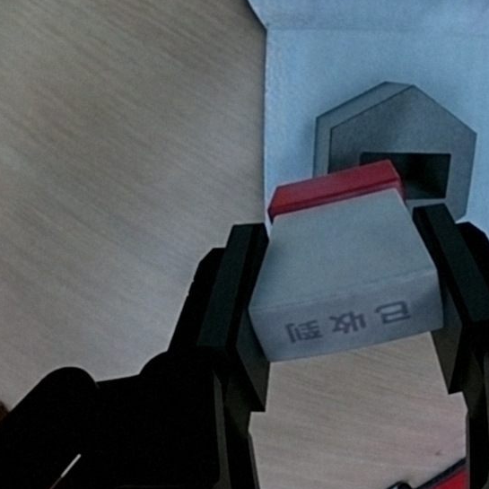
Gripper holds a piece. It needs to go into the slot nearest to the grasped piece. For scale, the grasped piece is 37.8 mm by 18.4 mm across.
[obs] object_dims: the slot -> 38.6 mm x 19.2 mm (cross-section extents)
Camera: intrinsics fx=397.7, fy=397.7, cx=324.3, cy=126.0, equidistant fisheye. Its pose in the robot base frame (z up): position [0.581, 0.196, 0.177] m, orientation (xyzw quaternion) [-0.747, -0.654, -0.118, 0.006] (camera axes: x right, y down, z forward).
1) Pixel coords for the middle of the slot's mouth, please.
[405, 176]

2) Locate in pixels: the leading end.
[338, 198]

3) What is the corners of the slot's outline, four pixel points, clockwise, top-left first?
[360, 151], [451, 153], [445, 198], [356, 200]

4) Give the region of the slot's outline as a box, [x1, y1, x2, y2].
[356, 151, 451, 200]

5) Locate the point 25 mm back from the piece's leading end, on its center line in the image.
[341, 231]

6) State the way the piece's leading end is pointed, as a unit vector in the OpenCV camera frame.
[0.01, -0.17, 0.99]

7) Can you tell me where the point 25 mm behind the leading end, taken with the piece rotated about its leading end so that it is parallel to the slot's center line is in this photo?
[358, 228]

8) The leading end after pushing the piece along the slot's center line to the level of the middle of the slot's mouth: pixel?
[327, 182]

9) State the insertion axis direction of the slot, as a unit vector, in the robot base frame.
[0.00, 0.00, -1.00]

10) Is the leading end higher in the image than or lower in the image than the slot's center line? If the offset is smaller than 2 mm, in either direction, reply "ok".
ok

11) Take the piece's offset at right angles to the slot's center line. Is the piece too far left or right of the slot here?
left

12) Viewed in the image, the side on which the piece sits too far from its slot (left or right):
Left

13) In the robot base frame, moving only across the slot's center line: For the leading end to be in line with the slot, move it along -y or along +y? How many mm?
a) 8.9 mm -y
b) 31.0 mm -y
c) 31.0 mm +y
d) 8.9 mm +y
c

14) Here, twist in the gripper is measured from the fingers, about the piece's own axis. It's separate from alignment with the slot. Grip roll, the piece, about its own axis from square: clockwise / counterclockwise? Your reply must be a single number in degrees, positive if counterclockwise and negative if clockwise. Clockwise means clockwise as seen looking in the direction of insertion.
8

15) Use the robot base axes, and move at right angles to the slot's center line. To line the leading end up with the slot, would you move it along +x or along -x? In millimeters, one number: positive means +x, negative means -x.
3.5

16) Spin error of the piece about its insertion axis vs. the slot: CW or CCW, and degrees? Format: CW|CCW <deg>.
CCW 18

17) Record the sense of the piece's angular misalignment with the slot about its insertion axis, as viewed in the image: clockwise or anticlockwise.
anticlockwise

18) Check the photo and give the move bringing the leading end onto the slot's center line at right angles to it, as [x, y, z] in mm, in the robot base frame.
[3.5, 31.0, 0.0]

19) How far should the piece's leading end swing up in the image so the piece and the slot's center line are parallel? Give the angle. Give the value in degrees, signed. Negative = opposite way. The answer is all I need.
-1

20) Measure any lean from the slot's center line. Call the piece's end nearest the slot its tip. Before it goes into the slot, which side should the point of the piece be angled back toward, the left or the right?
It should be angled back toward the left.

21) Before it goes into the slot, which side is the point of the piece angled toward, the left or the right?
It's angled toward the right.
